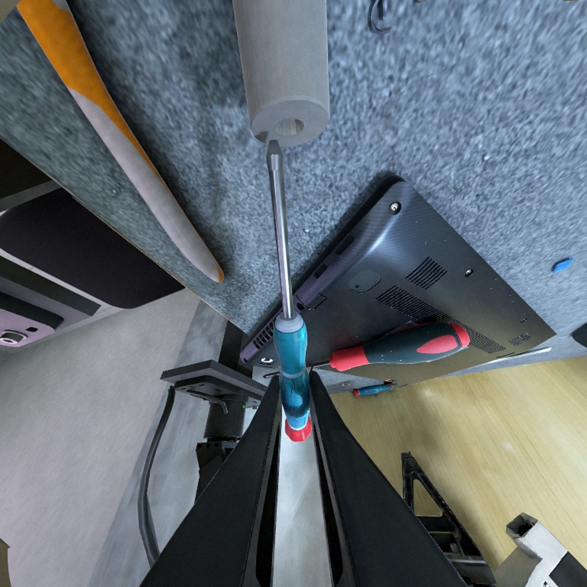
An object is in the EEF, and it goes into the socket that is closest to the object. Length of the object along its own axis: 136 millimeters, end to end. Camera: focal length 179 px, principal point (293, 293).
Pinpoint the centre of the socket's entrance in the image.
(290, 127)

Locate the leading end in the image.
(273, 140)

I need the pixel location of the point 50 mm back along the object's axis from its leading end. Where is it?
(290, 313)

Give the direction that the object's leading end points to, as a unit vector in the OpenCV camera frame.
[-0.07, -0.87, -0.49]

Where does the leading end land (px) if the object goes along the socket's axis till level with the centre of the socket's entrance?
(271, 125)

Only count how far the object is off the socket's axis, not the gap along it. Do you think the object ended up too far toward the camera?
Yes

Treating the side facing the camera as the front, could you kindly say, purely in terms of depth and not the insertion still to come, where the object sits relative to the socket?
In front of it

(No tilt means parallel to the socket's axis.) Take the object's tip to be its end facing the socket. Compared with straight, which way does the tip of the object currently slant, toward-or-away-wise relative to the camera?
Toward the camera

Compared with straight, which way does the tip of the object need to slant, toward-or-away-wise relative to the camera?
Away from the camera

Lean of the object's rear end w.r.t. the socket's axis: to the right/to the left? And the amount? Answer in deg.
Left, 1°

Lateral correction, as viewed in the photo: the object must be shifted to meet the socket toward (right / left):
Right

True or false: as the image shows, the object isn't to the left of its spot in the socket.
False
